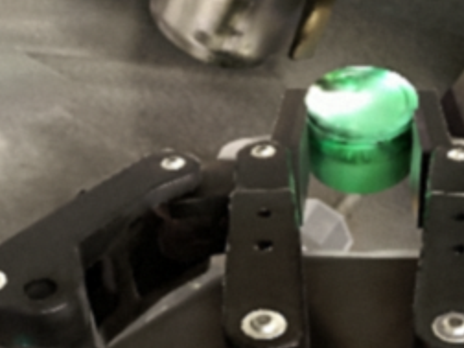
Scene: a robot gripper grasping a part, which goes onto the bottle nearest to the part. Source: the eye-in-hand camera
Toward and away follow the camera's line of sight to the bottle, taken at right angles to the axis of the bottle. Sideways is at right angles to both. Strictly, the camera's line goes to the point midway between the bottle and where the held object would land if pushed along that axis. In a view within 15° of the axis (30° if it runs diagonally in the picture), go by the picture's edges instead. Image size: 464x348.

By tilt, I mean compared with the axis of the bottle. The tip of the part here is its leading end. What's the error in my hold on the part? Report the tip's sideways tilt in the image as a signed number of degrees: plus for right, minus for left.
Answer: 25°
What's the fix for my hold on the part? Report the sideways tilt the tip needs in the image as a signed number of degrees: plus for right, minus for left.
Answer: -25°
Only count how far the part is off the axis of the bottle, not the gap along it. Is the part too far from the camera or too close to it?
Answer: Too far from the camera, by 3.8 mm.
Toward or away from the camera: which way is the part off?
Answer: Away from the camera
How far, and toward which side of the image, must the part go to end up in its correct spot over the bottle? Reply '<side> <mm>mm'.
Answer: right 2.5mm
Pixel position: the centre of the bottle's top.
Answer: (315, 229)
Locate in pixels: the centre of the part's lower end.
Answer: (360, 154)
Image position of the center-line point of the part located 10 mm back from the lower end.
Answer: (360, 127)
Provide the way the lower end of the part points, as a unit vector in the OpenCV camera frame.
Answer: [0.01, 0.82, 0.57]
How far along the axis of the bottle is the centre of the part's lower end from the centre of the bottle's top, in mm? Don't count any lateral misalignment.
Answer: 30.8 mm
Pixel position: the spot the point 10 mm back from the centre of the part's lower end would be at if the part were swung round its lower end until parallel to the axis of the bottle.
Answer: (377, 131)
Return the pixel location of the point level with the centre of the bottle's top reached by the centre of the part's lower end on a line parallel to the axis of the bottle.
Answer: (314, 217)
